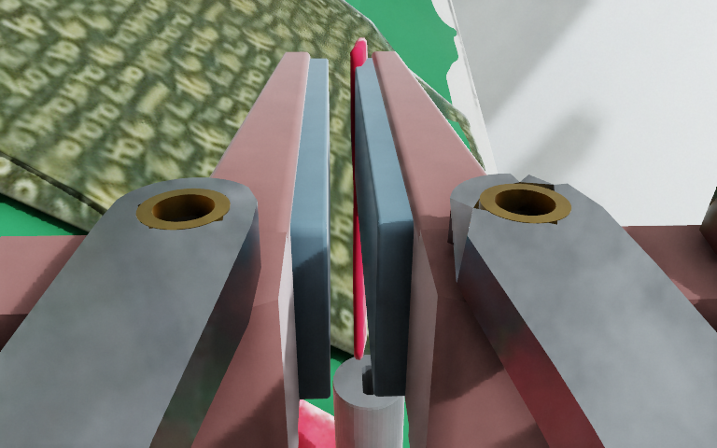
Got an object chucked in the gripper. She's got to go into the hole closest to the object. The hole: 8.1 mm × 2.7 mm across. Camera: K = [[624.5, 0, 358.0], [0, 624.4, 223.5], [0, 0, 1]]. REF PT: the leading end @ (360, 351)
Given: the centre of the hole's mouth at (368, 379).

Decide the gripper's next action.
Swing the object's rear end 6° toward the camera, pivoting on its leading end. Turn it 12° counterclockwise, as seen from its rear end. Shift the object 1.7 mm right and 4.6 mm toward the camera. Then guide it straight in.
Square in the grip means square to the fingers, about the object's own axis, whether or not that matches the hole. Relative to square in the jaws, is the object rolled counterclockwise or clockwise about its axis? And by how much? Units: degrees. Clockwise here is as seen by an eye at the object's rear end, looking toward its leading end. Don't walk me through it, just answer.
Clockwise, 13°
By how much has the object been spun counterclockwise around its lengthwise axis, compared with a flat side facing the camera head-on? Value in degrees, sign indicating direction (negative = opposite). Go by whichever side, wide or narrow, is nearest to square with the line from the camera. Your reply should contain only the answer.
-10
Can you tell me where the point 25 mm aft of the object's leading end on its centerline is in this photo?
(360, 243)
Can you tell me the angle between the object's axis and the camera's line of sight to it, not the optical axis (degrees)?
53°
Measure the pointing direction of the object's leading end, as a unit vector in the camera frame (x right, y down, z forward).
[0.00, 0.90, 0.44]
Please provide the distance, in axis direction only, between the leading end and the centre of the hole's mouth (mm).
3.3 mm
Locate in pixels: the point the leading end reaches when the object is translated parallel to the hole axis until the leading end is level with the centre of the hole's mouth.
(360, 363)
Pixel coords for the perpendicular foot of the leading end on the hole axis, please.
(368, 367)
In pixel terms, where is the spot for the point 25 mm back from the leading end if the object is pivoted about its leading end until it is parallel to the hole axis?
(359, 251)
